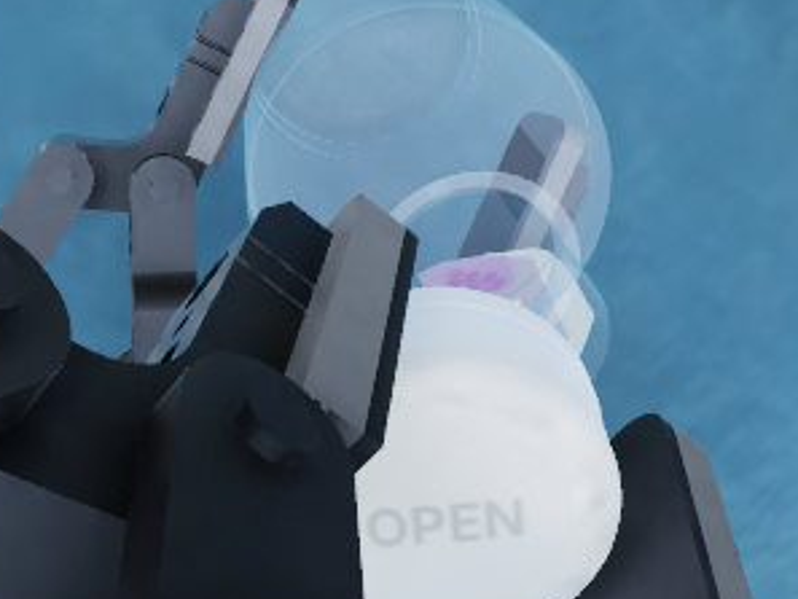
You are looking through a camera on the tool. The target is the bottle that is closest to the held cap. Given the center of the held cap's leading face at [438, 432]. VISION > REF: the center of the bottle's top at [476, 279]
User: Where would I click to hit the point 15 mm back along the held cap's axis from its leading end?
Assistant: [444, 511]
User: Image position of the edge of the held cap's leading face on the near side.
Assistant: [381, 295]
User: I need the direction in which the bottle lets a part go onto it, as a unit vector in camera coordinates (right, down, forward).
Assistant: [-0.22, -0.27, 0.94]
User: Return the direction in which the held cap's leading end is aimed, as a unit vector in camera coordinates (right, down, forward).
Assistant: [-0.07, -0.17, 0.98]
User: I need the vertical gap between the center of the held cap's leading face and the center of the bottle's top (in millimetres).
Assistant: 35.4 mm
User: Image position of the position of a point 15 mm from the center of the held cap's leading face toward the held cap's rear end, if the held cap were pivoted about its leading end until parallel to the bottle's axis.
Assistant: [469, 522]
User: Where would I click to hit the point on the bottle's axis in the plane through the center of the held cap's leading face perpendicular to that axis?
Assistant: [549, 425]
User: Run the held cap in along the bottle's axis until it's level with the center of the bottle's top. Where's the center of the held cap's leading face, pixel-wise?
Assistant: [388, 280]
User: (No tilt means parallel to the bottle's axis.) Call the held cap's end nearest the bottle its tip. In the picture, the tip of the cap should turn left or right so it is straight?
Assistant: left
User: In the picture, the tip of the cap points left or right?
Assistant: right
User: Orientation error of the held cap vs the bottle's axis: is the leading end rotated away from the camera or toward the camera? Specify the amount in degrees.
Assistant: away, 8.7°
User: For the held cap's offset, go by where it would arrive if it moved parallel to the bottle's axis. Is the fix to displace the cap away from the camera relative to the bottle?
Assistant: Yes
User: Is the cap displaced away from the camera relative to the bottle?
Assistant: No
